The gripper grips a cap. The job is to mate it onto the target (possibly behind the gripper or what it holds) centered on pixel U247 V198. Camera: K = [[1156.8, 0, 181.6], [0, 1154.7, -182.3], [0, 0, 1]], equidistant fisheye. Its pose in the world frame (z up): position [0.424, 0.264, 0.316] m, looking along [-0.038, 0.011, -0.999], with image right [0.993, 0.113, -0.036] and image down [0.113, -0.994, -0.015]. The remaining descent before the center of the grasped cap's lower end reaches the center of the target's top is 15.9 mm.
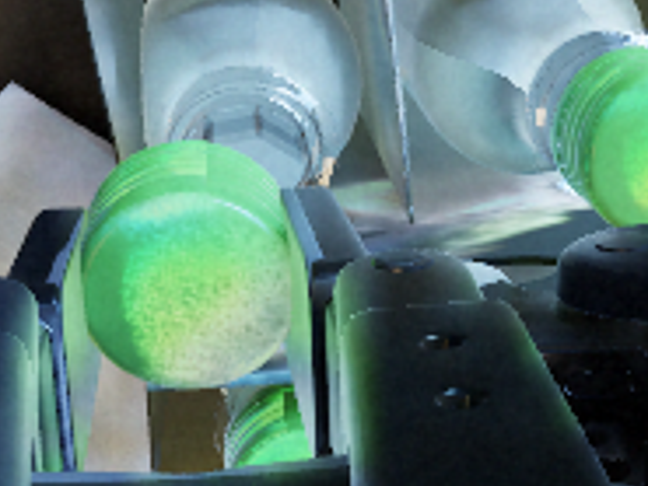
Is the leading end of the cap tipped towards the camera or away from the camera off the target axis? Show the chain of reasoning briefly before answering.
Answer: If it were straight, the cap would be seen about 20° from end-on
It's seen about 23° from end-on
Its tail end leans 23 - 20 = 3° away from the camera, so its leading end points towards the camera
Answer: Towards
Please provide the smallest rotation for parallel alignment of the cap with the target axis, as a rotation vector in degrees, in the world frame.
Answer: [-3, -1, 0]
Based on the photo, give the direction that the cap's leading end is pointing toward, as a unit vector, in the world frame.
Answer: [-0.02, 0.05, -1.00]
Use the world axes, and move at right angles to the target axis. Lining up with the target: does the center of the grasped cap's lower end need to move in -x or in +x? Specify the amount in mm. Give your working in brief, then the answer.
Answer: Move right ≈ 7.4 mm, along [0.99, 0.11, 0.00]
Move away from the camera ≈ 0.0 mm, along [0.11, -0.99, 0.00]
x: 7.4 × 0.99 + 0.0 × 0.11 = 7.3 mm
Answer: +x, 7.3 mm
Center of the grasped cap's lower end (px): (189, 236)
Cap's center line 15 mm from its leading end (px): (187, 287)
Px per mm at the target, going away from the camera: 6.8
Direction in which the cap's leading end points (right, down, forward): [0.02, -0.04, 1.00]
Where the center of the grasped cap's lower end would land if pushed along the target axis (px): (193, 197)
